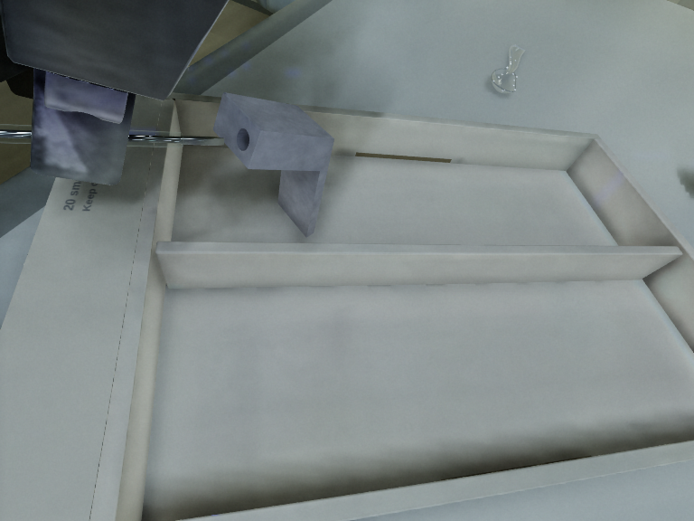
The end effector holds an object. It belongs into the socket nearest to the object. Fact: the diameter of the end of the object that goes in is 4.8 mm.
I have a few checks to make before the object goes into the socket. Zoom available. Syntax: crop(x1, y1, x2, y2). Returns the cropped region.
crop(110, 60, 270, 220)
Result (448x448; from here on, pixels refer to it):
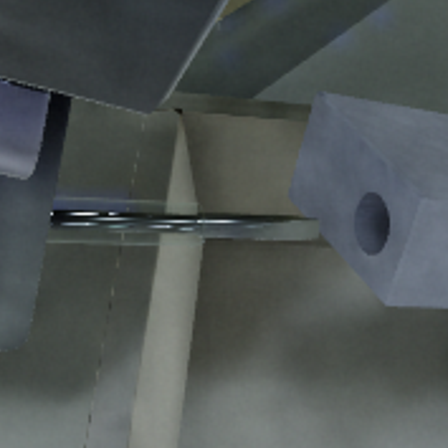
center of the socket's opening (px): [371, 223]
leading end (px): [318, 229]
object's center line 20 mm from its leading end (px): [135, 222]
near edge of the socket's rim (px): [389, 225]
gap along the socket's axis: 0.4 cm
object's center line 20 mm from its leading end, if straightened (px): [152, 215]
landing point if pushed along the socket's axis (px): [349, 231]
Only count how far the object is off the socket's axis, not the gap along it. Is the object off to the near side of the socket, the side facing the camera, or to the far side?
far
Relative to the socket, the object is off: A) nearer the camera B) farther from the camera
B
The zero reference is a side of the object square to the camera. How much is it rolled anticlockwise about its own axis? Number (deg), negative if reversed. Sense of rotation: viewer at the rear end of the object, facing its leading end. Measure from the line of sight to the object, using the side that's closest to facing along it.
-30
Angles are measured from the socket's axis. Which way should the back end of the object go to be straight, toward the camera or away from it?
Toward the camera, by 20°.
